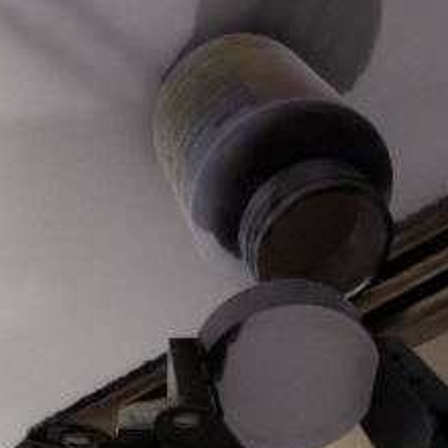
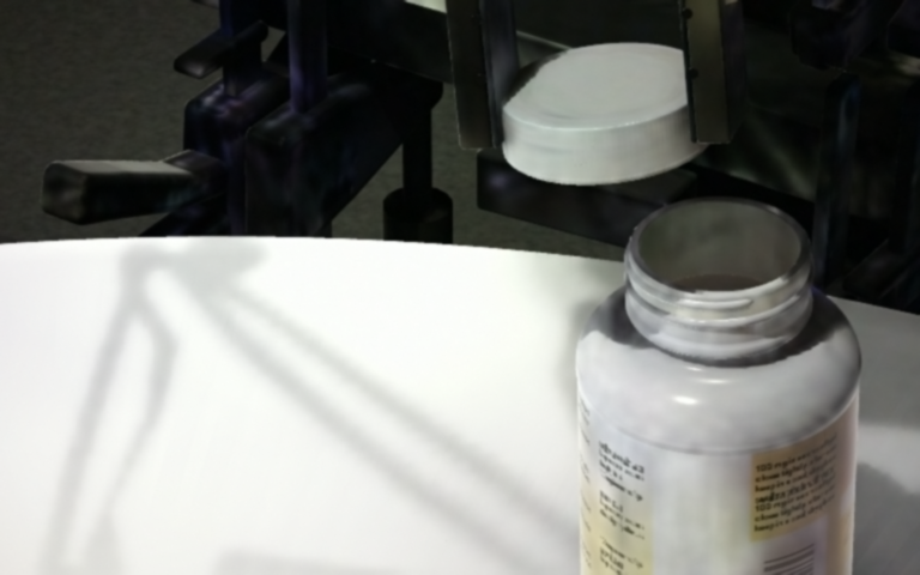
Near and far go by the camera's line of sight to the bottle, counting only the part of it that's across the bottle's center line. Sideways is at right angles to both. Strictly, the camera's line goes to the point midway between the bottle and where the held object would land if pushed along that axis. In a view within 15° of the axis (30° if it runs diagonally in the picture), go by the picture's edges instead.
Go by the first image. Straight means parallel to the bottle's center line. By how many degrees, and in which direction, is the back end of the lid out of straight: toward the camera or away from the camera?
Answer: 9°, toward the camera

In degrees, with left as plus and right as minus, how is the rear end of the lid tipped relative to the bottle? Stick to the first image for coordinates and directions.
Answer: +2°

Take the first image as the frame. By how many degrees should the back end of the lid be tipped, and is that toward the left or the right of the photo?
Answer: 2°, toward the right.

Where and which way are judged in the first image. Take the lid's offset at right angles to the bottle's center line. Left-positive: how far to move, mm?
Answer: -21.8 mm

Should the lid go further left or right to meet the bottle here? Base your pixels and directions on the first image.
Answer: right
